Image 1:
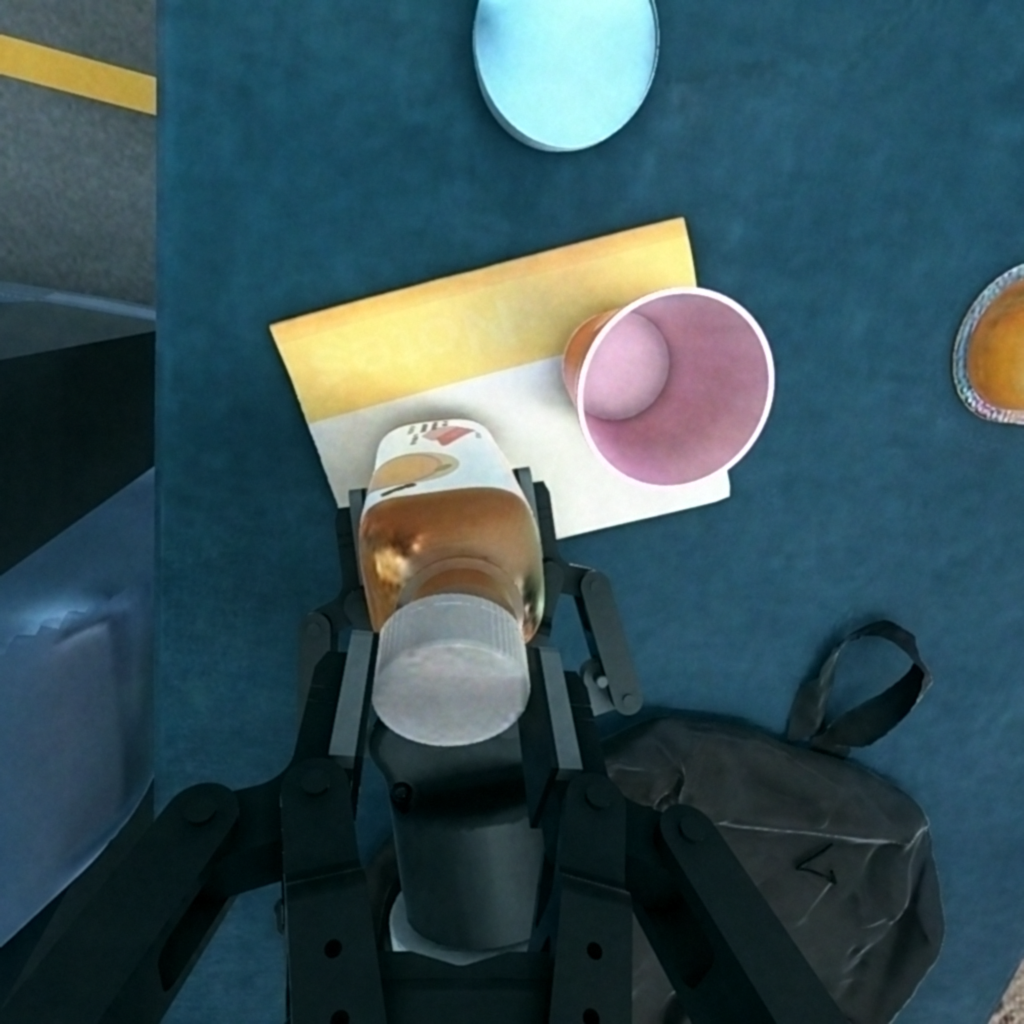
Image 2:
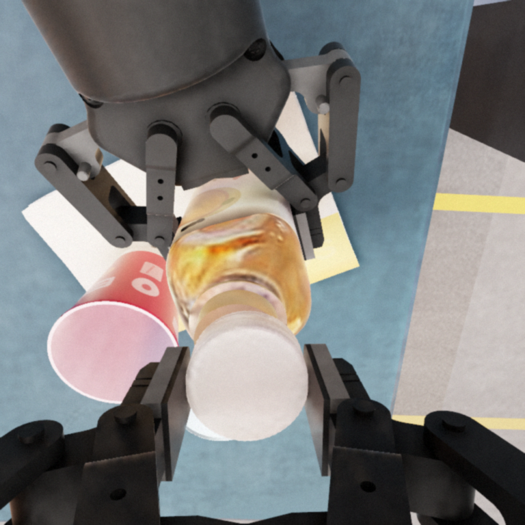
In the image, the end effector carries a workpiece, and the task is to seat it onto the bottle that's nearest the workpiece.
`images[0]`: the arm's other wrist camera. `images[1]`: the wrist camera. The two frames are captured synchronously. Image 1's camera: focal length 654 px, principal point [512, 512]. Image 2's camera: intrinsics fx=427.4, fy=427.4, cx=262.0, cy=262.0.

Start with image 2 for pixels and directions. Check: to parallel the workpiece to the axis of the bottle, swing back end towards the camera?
No
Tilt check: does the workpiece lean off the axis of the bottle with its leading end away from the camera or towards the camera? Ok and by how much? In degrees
16 degrees away
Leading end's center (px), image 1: [451, 647]
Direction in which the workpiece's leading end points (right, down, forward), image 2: [-0.03, -0.20, 0.98]
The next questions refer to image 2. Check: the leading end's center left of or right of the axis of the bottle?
Right
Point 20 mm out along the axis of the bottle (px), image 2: [235, 380]
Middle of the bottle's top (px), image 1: [461, 635]
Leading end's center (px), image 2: [247, 363]
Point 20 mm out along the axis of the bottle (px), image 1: [467, 675]
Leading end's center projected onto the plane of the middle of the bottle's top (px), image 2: [248, 345]
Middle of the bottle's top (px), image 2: [237, 341]
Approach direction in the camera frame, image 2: [-0.01, -0.46, 0.89]
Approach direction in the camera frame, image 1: [-0.15, -0.33, 0.93]
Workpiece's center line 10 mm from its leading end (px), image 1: [451, 677]
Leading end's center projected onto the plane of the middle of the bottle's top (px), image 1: [449, 628]
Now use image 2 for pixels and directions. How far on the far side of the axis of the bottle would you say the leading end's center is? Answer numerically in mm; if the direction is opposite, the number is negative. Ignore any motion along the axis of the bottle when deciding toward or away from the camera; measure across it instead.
1.5
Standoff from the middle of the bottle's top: 10.1 mm
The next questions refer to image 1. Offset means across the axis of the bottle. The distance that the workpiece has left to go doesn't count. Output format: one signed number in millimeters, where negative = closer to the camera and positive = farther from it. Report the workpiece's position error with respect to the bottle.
-2.6
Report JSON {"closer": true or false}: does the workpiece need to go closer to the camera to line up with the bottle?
{"closer": false}
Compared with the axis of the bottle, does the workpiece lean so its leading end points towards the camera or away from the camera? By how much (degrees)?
15 degrees towards
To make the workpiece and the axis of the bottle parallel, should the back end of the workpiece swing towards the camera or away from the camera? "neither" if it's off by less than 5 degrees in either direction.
Towards
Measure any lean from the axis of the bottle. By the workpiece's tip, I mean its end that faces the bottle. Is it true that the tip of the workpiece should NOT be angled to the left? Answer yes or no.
no
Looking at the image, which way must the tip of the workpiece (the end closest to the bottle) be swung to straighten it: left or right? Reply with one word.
left
